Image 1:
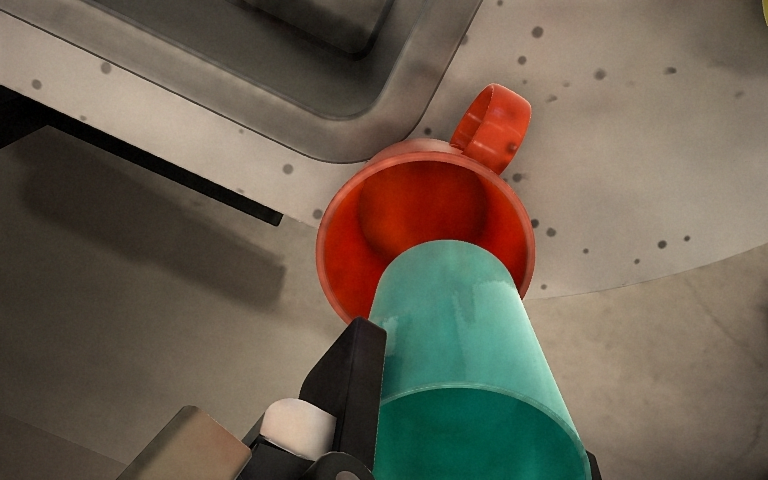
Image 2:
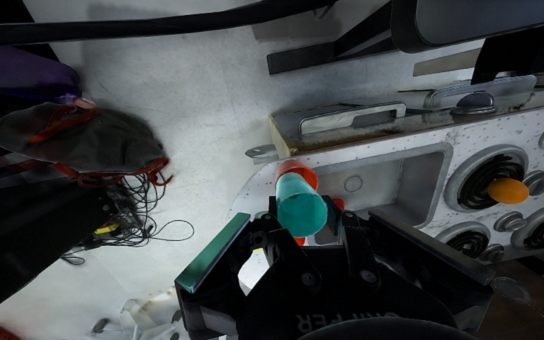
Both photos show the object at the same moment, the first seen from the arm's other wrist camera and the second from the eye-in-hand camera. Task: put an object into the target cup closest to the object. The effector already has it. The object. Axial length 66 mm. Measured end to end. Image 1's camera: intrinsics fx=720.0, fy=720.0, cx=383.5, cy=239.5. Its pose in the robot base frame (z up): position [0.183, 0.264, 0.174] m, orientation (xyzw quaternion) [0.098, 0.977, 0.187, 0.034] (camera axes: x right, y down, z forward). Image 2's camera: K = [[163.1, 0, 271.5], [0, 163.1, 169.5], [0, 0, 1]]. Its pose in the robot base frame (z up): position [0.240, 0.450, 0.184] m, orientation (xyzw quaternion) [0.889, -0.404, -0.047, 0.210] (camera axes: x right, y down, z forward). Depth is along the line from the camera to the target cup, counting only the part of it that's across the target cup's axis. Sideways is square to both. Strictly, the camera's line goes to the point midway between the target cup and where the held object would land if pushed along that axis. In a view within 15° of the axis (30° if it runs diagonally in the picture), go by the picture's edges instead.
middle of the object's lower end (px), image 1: x=445, y=300
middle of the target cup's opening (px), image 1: x=424, y=259
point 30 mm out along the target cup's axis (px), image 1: x=428, y=312
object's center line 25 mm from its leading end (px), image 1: x=448, y=357
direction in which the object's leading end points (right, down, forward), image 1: [0.05, -0.46, 0.89]
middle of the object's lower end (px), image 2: x=290, y=185
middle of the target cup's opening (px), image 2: x=297, y=186
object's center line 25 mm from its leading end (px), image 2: x=294, y=194
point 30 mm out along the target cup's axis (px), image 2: x=303, y=199
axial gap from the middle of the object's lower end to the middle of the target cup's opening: 5 mm
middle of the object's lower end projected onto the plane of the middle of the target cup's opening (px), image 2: x=289, y=183
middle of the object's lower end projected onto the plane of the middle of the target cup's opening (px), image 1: x=444, y=291

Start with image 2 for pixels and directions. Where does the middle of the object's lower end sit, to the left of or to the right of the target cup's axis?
left

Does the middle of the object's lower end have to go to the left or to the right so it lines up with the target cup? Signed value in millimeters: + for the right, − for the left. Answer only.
8

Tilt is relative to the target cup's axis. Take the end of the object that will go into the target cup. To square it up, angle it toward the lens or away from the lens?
Toward the lens

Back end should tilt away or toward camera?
away

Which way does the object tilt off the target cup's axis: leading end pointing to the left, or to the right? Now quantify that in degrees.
0°

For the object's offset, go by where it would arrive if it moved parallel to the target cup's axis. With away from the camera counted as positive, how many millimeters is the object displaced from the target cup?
-8 mm

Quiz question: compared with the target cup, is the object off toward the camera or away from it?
Toward it
